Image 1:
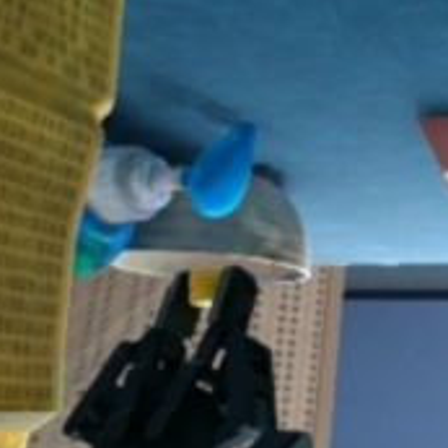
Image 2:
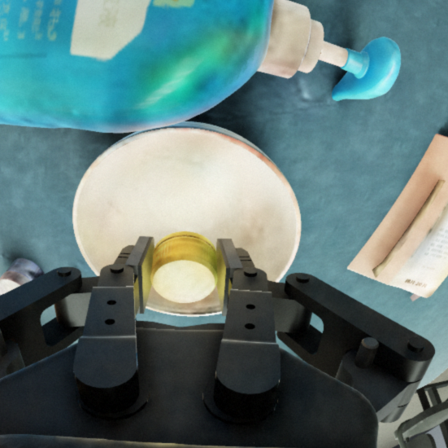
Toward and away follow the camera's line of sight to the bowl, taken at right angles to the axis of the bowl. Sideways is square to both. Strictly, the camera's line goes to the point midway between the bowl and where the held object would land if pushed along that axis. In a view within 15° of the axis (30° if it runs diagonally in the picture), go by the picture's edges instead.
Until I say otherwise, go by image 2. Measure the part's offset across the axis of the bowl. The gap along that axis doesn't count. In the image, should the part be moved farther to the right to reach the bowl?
No
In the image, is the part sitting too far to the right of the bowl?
Yes
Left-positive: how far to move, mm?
1.6 mm
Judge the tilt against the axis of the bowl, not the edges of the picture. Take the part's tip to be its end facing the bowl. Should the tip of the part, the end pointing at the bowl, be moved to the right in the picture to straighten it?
Yes
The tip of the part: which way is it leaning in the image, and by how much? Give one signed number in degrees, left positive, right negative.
4.0°
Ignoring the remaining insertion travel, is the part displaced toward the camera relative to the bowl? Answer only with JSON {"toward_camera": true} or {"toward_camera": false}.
{"toward_camera": false}
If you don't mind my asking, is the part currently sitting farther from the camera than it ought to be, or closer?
farther
